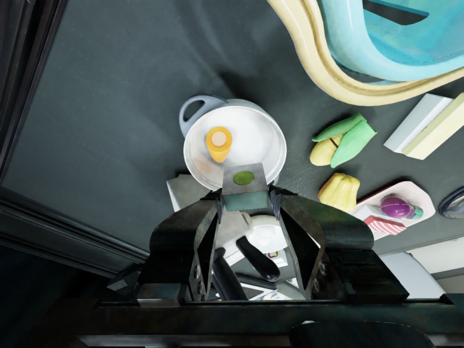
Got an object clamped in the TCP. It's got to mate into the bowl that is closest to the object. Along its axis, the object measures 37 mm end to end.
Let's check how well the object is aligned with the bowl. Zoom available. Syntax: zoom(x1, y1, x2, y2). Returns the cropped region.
zoom(140, 20, 370, 250)
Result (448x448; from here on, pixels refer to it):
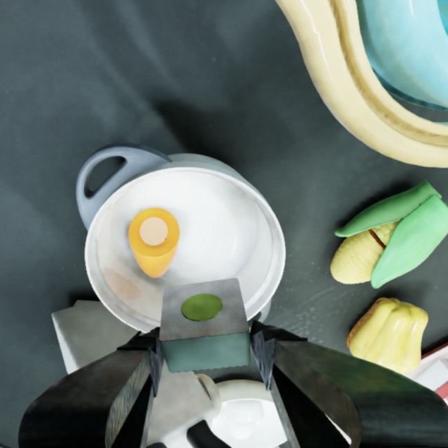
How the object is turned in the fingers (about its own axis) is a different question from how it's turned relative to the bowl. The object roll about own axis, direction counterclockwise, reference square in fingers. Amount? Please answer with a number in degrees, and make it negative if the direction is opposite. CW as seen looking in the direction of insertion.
8
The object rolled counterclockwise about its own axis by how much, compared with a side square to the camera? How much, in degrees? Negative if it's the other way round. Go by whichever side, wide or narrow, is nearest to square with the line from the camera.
5
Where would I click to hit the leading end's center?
(203, 298)
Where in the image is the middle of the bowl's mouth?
(184, 270)
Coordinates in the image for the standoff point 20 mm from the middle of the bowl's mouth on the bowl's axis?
(184, 290)
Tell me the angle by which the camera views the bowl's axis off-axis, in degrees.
33°
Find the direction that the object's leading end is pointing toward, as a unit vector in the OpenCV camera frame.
[0.02, -0.63, 0.78]
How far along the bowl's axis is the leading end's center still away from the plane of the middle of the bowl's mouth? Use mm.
30 mm
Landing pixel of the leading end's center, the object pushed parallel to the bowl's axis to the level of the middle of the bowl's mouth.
(200, 267)
